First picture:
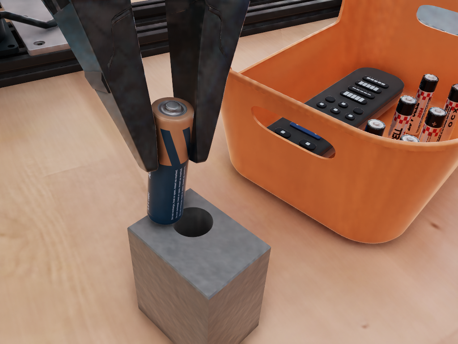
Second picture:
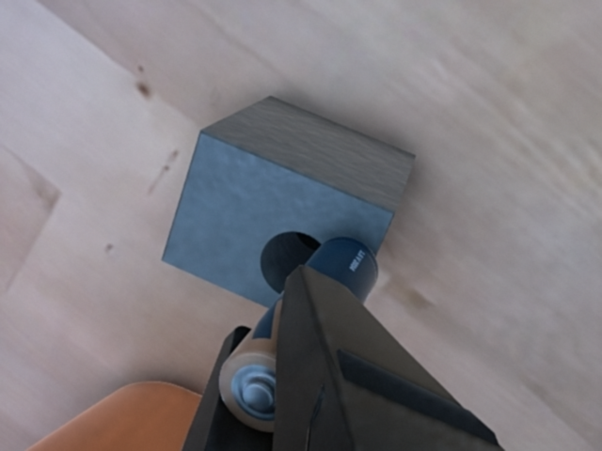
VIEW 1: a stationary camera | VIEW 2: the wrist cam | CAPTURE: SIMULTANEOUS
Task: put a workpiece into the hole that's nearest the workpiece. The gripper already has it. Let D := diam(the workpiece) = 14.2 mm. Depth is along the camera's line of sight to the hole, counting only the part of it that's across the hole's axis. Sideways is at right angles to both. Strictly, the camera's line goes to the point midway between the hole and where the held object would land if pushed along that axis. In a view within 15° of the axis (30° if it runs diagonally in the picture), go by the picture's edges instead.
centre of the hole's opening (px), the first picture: (192, 221)
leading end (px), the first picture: (164, 212)
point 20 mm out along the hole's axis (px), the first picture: (192, 183)
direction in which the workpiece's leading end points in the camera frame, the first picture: [-0.14, 0.75, 0.65]
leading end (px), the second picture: (346, 266)
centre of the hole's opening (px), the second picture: (295, 266)
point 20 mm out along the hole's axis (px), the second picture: (270, 304)
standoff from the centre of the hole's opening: 1.3 mm
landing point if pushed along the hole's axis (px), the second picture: (347, 264)
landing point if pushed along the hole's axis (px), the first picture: (165, 214)
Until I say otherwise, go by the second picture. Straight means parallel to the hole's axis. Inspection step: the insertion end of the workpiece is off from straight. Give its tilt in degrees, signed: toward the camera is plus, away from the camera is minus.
4°
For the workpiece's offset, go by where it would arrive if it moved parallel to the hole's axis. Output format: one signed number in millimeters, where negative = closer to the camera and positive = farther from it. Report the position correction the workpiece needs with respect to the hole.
6.5
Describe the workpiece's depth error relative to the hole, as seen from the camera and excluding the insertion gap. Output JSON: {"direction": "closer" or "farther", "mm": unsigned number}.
{"direction": "closer", "mm": 6.5}
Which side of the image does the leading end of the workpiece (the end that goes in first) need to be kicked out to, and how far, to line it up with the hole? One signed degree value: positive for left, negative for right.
4°
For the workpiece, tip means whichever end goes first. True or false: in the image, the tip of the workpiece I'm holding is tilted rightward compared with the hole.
True
